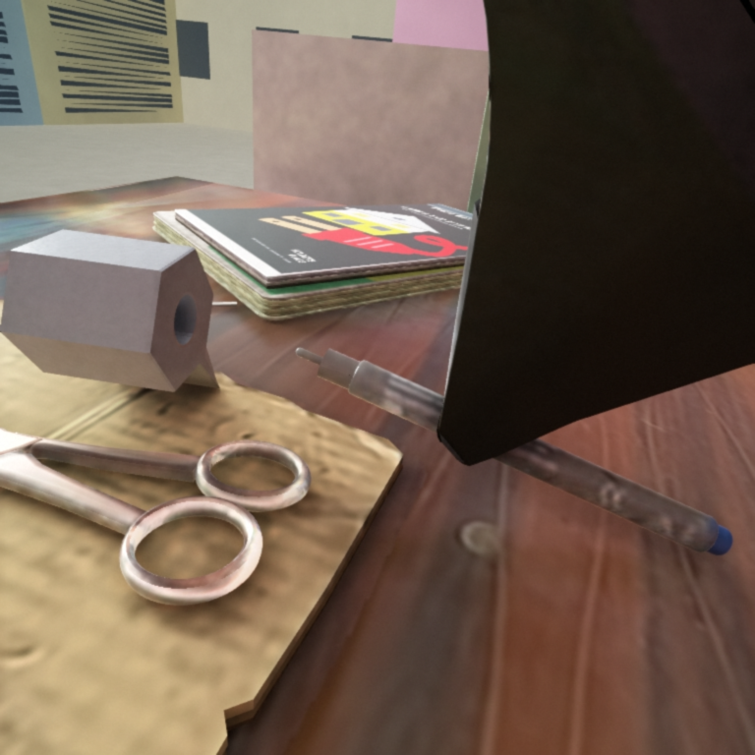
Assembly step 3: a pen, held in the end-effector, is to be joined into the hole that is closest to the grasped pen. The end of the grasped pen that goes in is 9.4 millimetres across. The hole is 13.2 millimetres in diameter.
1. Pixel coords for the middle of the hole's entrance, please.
(185, 319)
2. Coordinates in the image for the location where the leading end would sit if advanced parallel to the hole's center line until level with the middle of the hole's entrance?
(181, 333)
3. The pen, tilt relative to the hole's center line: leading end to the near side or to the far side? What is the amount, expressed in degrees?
far side, 1 deg
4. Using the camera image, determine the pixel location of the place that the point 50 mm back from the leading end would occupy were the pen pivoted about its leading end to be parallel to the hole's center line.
(491, 378)
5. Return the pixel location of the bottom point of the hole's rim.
(182, 344)
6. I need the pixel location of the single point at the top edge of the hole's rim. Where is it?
(188, 294)
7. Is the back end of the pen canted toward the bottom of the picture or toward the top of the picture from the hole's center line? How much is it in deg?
down, 16 deg
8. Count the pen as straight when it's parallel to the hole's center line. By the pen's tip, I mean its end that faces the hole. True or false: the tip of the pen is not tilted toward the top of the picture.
False
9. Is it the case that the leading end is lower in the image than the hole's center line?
yes
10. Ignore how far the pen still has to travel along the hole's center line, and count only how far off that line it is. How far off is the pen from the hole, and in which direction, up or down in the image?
3.7 mm down
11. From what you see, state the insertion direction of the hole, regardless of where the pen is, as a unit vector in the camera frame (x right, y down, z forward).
[-0.99, -0.14, 0.05]
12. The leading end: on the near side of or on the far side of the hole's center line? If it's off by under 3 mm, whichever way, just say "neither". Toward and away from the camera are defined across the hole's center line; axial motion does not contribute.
neither
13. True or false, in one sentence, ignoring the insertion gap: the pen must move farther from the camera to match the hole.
True, it must move farther from the camera.
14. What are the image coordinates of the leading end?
(296, 350)
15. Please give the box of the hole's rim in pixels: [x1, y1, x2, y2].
[173, 294, 196, 344]
